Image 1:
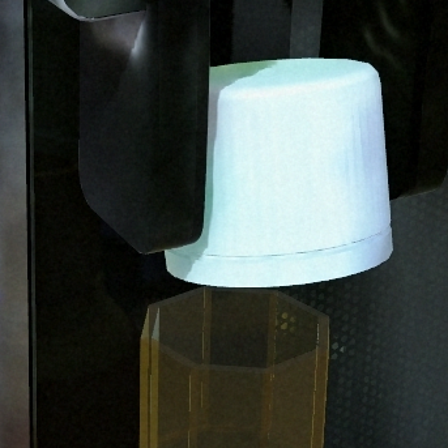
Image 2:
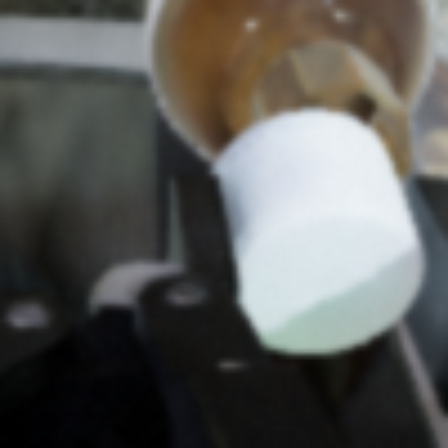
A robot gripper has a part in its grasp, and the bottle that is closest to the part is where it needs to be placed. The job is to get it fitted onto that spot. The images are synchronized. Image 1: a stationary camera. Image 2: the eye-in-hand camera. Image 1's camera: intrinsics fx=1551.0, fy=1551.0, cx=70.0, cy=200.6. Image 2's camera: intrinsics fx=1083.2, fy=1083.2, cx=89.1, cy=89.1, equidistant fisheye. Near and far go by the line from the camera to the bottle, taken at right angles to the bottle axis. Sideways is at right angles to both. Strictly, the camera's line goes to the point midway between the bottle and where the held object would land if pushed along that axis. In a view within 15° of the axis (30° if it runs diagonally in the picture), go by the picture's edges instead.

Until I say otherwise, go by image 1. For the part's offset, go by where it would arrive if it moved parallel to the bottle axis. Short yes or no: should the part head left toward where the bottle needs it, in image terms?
Yes
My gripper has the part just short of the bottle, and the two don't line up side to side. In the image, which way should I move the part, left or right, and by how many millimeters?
Left, 5.2 mm
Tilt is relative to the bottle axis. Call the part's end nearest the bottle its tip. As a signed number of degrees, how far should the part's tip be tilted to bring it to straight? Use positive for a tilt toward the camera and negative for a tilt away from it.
-11°
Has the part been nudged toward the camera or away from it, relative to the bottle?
Away from it
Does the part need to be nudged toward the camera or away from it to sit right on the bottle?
Toward it
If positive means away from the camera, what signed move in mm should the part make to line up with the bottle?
-6.7 mm
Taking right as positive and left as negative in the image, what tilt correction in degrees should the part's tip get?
-7°
